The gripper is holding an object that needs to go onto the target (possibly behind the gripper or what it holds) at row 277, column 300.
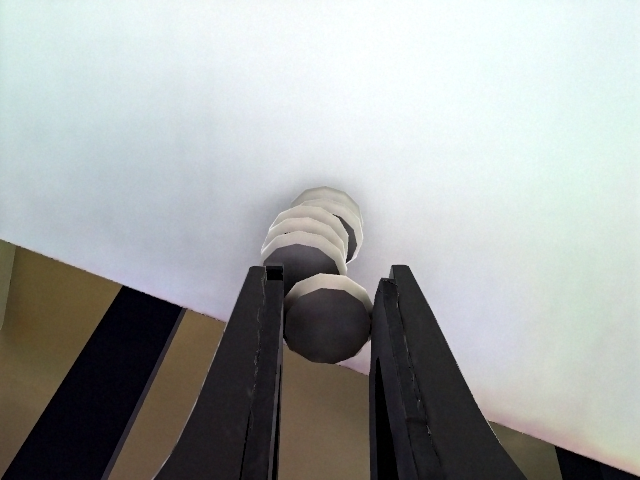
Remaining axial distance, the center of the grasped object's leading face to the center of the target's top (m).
0.008 m
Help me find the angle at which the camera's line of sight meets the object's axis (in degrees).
28°
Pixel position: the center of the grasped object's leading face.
[326, 314]
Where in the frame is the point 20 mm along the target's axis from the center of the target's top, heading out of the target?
[282, 352]
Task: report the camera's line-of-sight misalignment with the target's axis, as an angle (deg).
37°
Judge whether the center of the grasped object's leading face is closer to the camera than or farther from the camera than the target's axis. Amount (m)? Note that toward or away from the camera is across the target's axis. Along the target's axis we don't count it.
0.000 m
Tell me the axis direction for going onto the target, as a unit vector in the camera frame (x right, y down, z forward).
[0.12, -0.54, 0.84]
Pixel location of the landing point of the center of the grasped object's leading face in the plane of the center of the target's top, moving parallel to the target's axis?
[331, 286]
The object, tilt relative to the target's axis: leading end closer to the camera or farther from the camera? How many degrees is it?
farther, 12°
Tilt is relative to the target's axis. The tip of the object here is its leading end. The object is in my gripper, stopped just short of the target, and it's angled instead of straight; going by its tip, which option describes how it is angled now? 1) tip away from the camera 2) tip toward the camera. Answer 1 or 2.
1
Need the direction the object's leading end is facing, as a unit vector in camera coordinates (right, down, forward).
[-0.02, -0.36, 0.93]
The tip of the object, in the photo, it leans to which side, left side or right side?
left
